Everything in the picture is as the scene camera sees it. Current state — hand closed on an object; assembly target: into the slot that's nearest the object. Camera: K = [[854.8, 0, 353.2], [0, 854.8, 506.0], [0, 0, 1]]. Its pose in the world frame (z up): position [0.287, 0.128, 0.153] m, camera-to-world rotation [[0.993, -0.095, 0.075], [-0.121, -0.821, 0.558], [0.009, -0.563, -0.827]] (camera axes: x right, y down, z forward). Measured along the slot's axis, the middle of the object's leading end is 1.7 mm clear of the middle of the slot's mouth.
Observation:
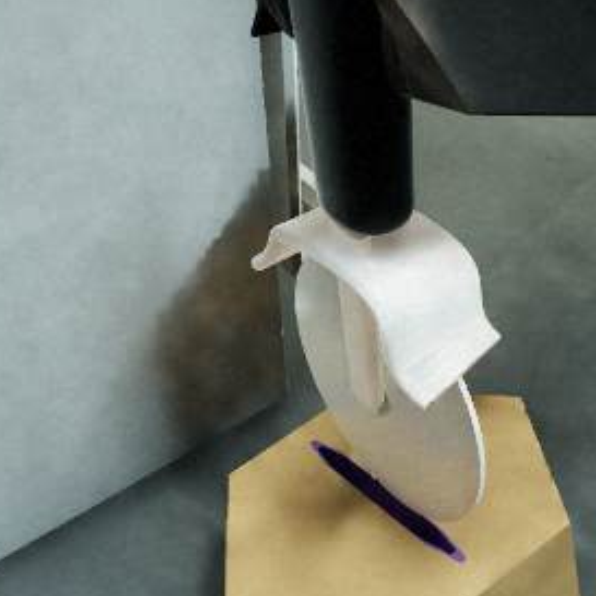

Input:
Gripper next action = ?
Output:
Tilt the object's back end 9° left and 7° away from the camera, pivoting on its leading end. Shift the object 1.8 mm left and 1.4 mm away from the camera. Then push it straight in.
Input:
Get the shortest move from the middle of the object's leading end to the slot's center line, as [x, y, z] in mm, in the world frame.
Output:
[-1.8, 1.2, -0.7]
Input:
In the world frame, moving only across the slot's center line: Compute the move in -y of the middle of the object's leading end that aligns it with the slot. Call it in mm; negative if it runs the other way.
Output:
-1.2
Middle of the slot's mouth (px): (380, 495)
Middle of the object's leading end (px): (390, 489)
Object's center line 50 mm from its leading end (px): (365, 203)
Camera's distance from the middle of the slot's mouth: 13.9 cm
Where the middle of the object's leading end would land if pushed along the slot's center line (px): (393, 497)
